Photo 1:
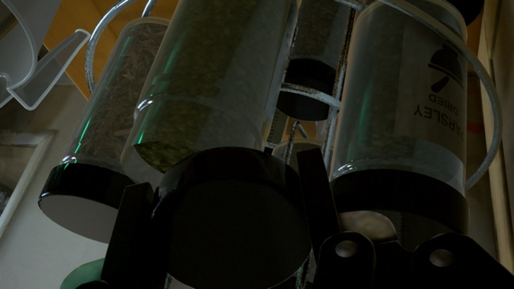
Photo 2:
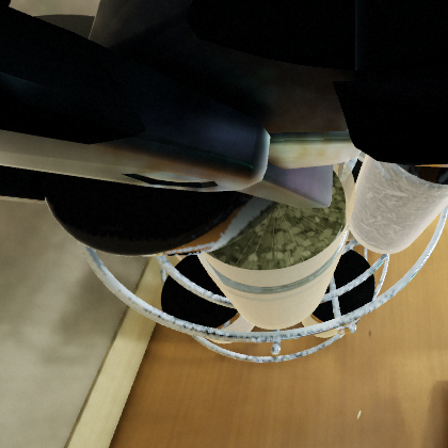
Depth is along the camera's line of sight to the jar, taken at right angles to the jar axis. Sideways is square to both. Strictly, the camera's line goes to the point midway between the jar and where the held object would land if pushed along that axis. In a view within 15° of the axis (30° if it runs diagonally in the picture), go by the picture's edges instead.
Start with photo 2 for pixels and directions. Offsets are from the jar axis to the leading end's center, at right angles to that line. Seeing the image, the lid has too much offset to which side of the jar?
The left
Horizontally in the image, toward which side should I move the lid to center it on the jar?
The right.
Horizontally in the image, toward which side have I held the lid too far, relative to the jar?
The left.
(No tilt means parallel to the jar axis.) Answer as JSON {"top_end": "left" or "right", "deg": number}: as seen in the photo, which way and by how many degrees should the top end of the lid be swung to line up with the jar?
{"top_end": "right", "deg": 24.1}
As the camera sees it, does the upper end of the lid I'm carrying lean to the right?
No
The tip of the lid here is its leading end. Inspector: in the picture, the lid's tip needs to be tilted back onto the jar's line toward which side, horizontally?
Left
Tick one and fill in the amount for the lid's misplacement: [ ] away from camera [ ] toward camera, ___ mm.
Away from camera, 10 mm
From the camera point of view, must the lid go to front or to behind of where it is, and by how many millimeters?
To front, 10 mm
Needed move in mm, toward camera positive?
10 mm
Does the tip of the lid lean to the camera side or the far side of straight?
It leans to the far side, by 11.1°.
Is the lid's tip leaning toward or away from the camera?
It's leaning away from the camera.
